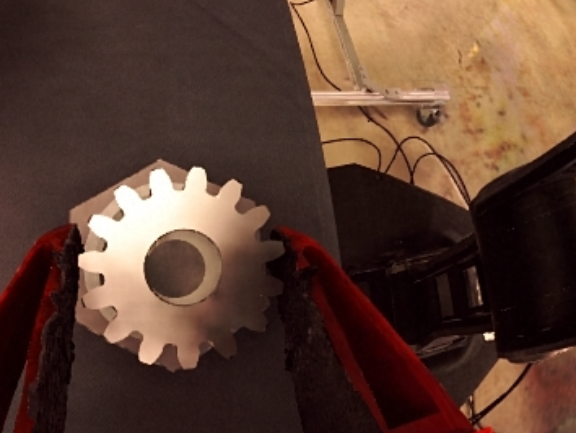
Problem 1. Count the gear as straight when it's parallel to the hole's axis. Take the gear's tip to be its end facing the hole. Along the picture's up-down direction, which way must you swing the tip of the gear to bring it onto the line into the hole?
Downward

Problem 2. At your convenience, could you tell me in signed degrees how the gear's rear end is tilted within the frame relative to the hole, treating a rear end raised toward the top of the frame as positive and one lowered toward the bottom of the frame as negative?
-10°

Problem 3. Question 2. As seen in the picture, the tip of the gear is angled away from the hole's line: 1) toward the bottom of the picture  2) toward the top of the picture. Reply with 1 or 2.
2

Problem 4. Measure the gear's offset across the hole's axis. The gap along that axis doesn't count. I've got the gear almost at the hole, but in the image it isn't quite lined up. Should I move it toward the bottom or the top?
top
